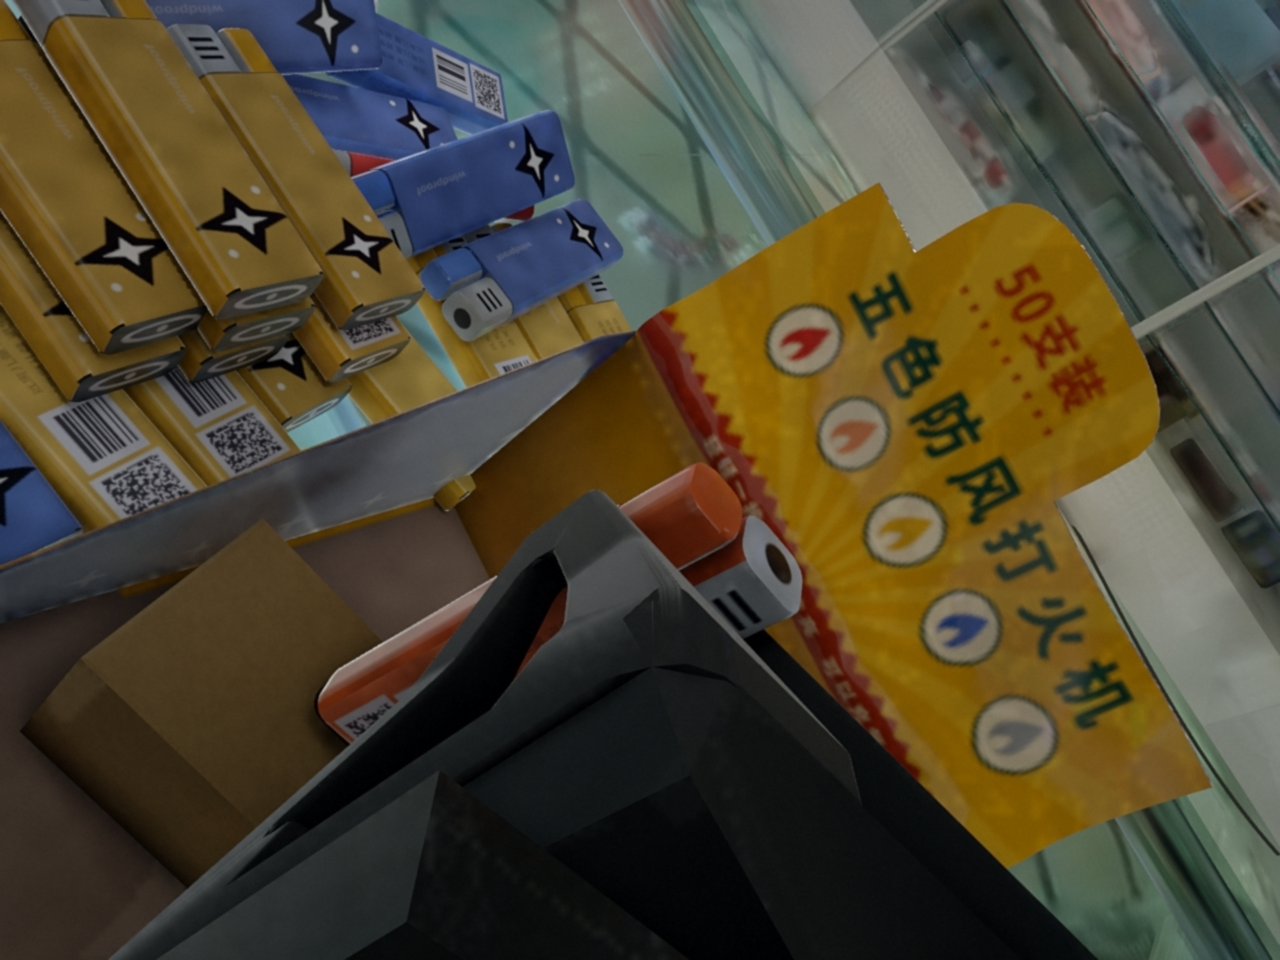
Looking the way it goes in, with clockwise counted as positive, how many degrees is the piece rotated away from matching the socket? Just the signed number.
-8
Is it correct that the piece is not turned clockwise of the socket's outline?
Yes
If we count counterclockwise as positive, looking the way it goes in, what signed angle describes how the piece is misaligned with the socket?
8°
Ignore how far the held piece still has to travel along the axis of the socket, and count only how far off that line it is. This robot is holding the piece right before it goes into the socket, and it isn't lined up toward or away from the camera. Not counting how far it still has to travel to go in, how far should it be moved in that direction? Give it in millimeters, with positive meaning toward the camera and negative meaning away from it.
-3.2 mm
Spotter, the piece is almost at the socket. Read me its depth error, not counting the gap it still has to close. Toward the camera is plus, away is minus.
+3.2 mm
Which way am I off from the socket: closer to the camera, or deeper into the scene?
Closer to the camera.
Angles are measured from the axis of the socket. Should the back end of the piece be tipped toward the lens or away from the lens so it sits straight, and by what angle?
Toward the lens, 12°
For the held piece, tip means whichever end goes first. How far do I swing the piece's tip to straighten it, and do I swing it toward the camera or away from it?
12°, away from the camera
